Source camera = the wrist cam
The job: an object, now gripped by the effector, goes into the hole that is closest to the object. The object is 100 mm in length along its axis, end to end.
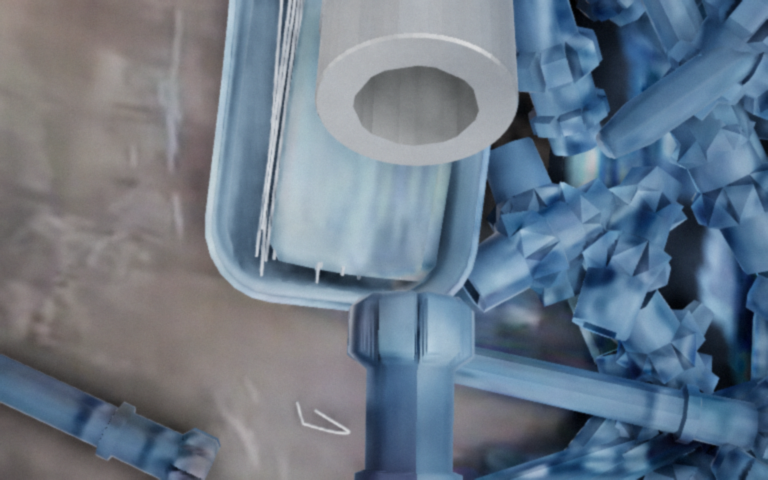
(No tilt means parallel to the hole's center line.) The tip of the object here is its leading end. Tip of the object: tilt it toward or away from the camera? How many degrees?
Away, 15.3°
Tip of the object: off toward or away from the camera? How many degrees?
Toward, 15.3°
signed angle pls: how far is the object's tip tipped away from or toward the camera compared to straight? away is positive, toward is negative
-15.3°
